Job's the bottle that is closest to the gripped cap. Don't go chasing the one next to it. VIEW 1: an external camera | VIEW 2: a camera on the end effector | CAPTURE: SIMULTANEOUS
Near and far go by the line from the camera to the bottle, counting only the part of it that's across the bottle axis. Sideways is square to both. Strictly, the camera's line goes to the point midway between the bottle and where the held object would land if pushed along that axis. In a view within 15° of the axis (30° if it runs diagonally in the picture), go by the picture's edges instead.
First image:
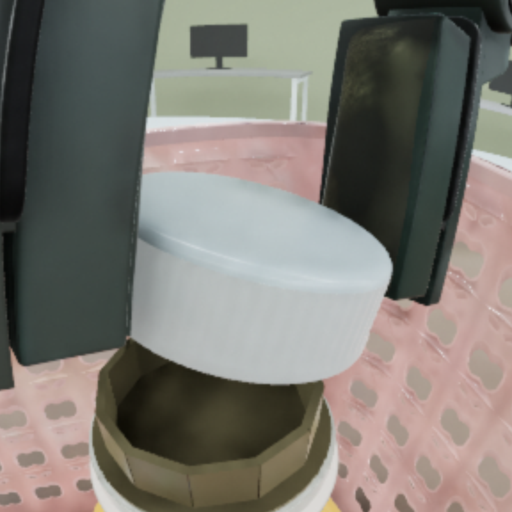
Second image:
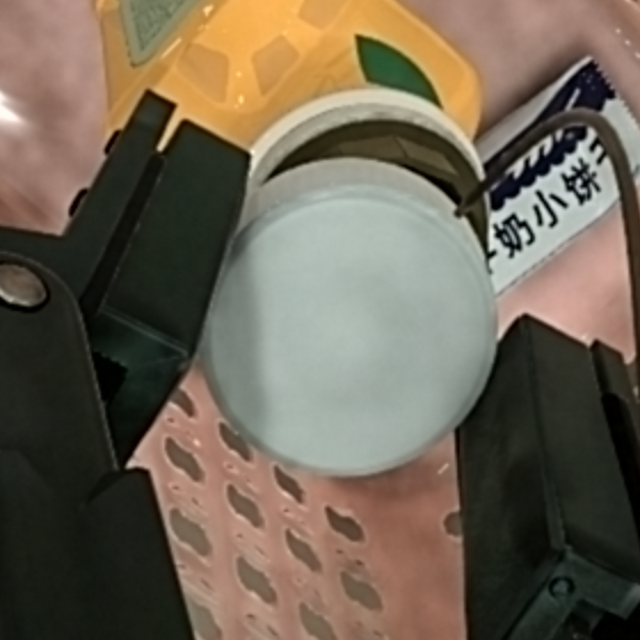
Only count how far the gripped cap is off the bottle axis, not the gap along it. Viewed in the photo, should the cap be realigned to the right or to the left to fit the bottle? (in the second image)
Right
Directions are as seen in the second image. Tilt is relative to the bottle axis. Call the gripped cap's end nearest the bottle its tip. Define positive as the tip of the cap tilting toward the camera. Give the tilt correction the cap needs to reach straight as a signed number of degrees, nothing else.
14
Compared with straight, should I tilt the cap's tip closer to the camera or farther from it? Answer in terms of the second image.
Closer to the camera.
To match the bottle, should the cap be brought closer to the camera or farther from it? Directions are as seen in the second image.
Farther
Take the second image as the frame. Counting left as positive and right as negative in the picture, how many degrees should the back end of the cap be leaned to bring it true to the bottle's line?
-5°
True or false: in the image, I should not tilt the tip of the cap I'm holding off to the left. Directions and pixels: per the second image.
False
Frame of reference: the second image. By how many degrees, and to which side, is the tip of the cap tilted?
5° to the right
